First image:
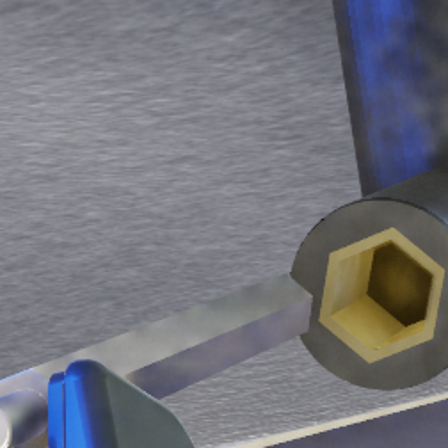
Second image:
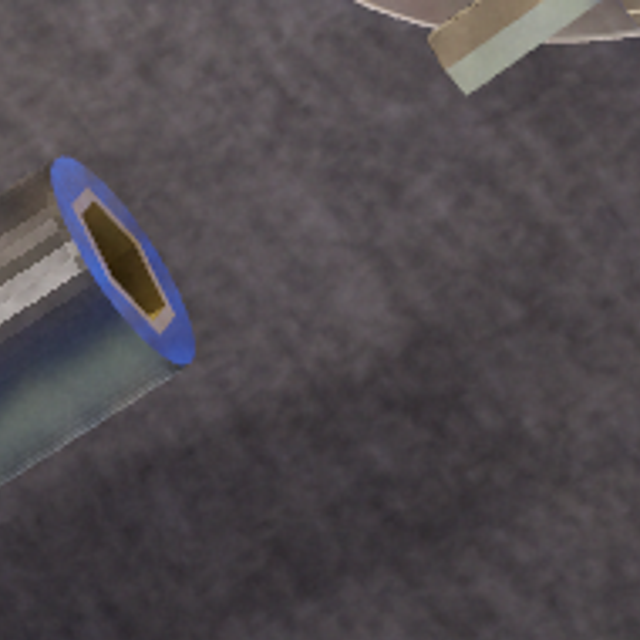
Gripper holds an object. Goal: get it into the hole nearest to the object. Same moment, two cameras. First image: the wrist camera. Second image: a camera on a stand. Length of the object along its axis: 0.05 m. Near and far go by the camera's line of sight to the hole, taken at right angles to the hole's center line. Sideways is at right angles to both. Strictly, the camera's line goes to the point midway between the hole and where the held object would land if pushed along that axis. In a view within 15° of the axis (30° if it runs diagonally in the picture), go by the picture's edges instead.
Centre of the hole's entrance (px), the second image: (123, 260)
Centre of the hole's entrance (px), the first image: (381, 295)
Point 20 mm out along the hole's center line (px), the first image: (324, 330)
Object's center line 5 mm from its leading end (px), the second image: (506, 23)
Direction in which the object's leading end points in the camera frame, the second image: [-0.80, 0.55, 0.22]
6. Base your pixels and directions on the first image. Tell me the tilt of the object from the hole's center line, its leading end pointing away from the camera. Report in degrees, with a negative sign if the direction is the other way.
-3
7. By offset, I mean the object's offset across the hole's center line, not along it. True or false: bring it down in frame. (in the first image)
True
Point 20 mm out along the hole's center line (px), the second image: (358, 109)
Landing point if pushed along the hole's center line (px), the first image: (361, 264)
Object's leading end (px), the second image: (448, 64)
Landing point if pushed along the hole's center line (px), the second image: (139, 262)
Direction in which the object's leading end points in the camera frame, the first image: [0.36, -0.17, 0.92]
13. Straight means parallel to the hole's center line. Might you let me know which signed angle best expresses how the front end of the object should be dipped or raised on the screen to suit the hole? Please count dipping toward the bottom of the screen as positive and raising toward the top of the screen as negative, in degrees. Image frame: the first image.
-2°
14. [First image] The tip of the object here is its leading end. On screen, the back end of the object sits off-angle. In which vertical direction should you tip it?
Down
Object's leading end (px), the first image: (281, 307)
